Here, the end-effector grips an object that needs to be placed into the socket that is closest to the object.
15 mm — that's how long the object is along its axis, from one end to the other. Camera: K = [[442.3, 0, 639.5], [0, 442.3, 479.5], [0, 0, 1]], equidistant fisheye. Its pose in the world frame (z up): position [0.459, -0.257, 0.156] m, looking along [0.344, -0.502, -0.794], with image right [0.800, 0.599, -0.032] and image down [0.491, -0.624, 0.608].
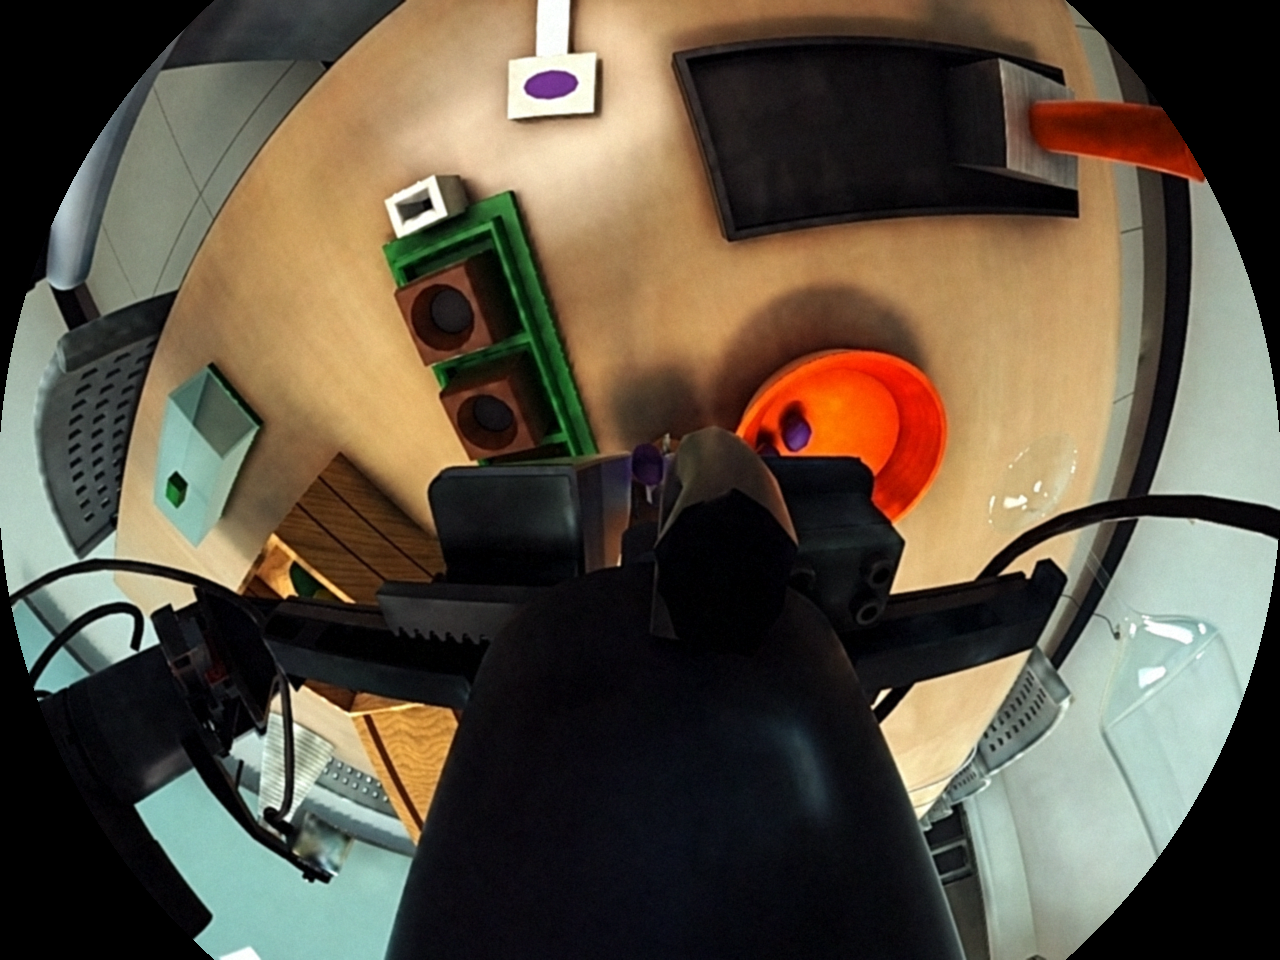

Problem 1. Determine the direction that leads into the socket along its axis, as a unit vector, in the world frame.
[0.71, -0.58, -0.39]
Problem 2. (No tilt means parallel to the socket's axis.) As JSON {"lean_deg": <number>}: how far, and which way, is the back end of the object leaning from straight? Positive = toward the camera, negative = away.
{"lean_deg": -16}
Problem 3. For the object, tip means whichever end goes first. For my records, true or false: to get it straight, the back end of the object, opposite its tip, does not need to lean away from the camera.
True
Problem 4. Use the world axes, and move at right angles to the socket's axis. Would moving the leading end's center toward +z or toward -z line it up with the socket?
+z
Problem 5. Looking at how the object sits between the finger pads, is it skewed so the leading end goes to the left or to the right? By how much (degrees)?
14° right
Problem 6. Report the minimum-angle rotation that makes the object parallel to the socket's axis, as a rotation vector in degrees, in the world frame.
[9, 13, -2]
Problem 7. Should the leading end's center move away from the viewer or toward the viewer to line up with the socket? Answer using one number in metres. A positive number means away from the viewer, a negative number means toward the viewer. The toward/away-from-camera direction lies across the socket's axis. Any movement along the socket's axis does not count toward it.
-0.0033
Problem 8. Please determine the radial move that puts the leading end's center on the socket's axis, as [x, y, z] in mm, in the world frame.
[3.4, 2.8, 2.1]
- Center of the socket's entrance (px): [668, 487]
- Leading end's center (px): [654, 480]
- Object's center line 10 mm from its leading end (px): [646, 459]
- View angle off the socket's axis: 30°
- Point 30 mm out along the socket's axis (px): [649, 440]
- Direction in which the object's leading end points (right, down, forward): [0.28, 0.69, 0.67]
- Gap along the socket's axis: 0.0027 m
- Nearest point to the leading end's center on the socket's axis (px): [666, 483]
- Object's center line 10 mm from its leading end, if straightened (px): [647, 465]
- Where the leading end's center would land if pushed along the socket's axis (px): [655, 483]
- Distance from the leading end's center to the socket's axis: 0.0049 m
